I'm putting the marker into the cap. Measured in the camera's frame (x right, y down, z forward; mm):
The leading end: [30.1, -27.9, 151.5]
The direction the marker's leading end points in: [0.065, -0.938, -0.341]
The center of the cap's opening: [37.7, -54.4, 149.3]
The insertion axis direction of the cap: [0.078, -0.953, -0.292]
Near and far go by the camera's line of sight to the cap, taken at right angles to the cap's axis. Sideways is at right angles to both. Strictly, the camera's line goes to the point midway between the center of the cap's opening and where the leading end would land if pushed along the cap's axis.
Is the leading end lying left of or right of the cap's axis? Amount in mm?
Left, 4.3 mm
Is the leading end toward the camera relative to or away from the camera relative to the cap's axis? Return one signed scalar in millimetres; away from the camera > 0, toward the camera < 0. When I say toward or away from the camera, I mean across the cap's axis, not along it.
-6.7
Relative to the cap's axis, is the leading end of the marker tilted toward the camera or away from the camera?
Toward
